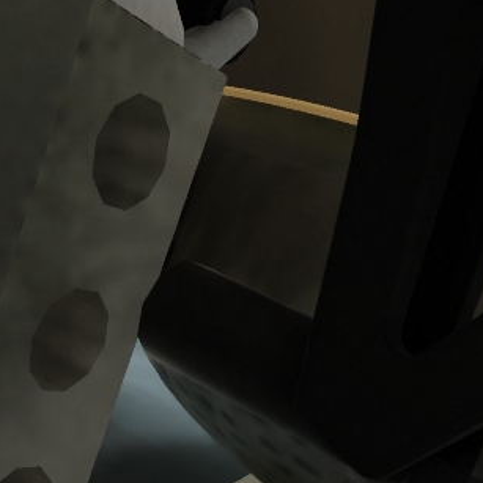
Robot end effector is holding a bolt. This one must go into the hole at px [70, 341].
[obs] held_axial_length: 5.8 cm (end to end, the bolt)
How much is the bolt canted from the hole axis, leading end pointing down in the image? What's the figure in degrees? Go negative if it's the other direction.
-3

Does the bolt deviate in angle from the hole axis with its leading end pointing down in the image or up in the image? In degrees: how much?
Up, 3°
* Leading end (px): x=173, y=309
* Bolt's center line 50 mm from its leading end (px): x=474, y=463
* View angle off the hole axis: 53°
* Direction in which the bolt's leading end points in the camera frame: [-0.79, -0.43, 0.44]

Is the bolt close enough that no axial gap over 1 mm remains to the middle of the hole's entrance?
No
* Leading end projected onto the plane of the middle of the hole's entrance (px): x=96, y=275
